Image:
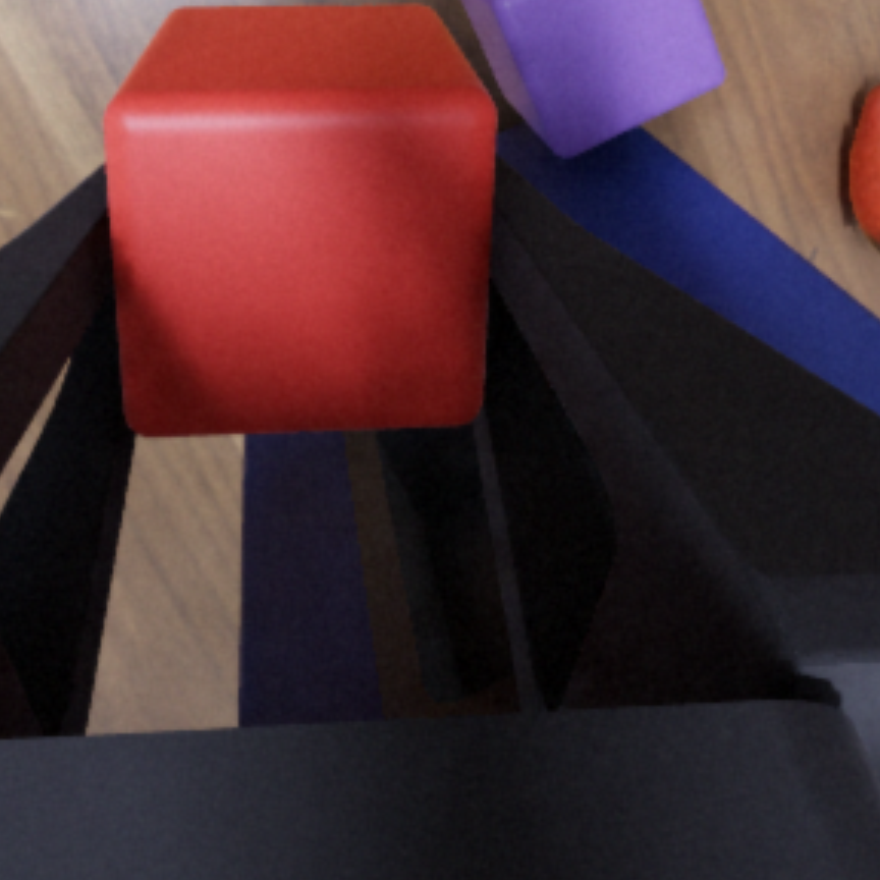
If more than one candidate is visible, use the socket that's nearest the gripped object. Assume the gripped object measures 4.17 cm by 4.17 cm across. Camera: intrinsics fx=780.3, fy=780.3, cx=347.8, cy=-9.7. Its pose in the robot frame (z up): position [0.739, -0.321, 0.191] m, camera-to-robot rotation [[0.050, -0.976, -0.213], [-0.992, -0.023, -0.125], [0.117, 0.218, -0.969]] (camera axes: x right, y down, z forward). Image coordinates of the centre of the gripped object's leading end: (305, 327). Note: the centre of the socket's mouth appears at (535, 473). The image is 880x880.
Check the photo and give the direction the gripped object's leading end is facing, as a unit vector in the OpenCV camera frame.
[0.00, 0.97, 0.23]

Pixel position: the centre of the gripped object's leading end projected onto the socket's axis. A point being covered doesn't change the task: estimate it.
(440, 278)

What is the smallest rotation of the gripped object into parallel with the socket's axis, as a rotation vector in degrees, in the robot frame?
[0, 0, 25]

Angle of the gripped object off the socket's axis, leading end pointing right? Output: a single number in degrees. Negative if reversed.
-24

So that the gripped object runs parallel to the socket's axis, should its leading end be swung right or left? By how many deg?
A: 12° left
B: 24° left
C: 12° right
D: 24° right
D

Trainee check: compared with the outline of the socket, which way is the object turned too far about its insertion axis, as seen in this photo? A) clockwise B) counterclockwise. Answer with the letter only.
A

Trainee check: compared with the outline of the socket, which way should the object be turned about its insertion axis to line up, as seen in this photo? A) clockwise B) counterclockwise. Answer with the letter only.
B

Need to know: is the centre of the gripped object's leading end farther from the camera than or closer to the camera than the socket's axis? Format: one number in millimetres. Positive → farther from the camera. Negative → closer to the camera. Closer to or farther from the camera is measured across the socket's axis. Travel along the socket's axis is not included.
+6.1

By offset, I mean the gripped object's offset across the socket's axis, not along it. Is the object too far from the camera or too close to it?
Too far from the camera, by 6.1 mm.

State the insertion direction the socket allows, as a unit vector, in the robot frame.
[-0.89, -0.46, 0.00]

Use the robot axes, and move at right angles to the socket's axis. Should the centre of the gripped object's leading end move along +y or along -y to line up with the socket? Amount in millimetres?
-y, 17.7 mm

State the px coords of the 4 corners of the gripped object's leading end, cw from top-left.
(181, 250), (427, 244), (481, 434), (126, 449)

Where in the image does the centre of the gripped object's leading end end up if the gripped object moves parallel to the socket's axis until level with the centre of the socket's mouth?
(409, 513)
